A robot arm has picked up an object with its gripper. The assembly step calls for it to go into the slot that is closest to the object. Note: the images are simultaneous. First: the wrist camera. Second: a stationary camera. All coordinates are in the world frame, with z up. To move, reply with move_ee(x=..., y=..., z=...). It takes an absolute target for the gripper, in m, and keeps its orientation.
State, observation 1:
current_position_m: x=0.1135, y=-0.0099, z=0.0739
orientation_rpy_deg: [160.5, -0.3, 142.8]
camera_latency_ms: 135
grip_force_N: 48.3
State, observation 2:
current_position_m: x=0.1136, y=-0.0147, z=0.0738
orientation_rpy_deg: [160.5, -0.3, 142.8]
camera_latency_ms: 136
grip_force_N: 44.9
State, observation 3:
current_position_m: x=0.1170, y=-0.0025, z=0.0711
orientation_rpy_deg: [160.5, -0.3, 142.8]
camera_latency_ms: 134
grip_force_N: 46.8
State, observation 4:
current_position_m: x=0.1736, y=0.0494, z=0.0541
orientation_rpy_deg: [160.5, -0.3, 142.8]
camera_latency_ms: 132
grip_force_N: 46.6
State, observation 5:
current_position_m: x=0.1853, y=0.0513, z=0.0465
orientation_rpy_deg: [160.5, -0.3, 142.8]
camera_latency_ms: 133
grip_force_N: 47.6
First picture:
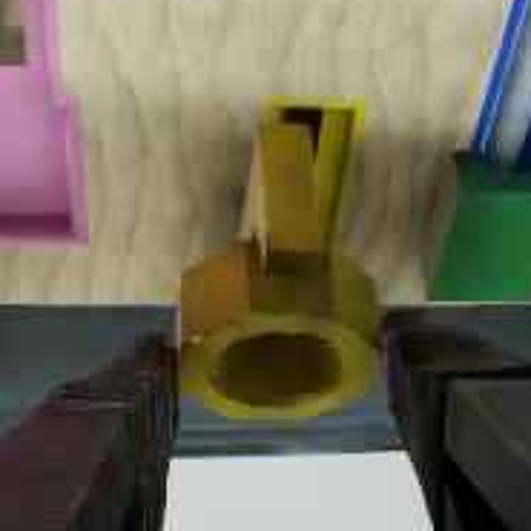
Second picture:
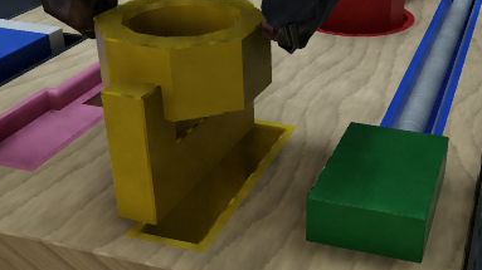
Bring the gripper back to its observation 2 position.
move_ee(x=0.1136, y=-0.0147, z=0.0738)
